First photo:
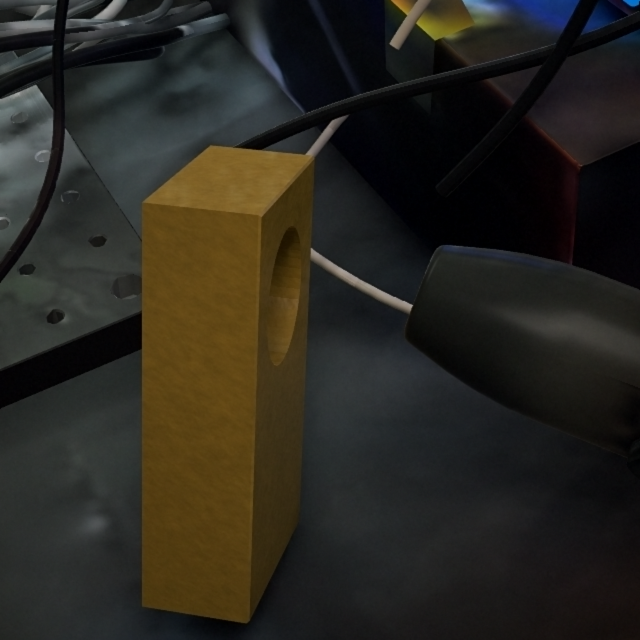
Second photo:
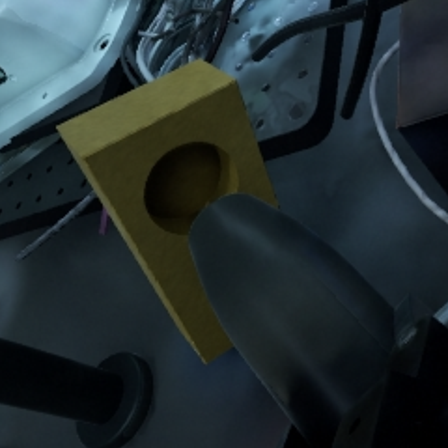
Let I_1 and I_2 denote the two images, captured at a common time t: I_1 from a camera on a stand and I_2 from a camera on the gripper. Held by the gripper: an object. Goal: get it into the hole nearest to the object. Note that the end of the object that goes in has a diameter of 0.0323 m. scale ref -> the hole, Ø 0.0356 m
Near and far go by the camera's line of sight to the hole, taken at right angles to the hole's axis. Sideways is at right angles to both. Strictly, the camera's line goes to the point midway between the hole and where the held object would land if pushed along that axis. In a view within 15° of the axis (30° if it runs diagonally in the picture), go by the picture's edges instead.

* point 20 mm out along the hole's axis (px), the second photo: (219, 213)
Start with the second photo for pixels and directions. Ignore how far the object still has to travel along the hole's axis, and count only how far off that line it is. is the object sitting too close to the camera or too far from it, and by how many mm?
too close to the camera, 7.9 mm
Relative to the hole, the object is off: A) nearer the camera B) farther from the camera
A
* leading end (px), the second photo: (222, 223)
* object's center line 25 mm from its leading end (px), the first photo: (515, 327)
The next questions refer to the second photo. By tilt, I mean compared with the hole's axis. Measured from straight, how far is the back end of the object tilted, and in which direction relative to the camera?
15°, away from the camera
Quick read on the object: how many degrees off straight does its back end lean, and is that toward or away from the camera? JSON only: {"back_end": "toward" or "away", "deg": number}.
{"back_end": "away", "deg": 15}
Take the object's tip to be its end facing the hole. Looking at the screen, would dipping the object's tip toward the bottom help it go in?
Yes
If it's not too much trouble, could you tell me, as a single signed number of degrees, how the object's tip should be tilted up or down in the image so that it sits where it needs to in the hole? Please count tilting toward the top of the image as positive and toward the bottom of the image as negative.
-5°
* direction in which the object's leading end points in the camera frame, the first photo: [-0.93, -0.36, 0.09]
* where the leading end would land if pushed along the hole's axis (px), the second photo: (176, 179)
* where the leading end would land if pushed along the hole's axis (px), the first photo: (282, 274)
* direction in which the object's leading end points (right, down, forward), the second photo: [-0.63, -0.65, 0.44]
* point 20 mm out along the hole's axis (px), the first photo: (362, 305)
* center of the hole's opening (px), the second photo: (193, 190)
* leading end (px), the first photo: (419, 290)
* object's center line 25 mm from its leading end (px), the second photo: (269, 277)
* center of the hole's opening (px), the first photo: (284, 295)
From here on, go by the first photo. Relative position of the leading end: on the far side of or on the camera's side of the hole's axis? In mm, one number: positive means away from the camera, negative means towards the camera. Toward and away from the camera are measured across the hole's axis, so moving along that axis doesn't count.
-6.2
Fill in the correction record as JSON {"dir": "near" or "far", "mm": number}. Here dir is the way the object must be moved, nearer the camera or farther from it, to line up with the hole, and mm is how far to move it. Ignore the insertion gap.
{"dir": "far", "mm": 6.2}
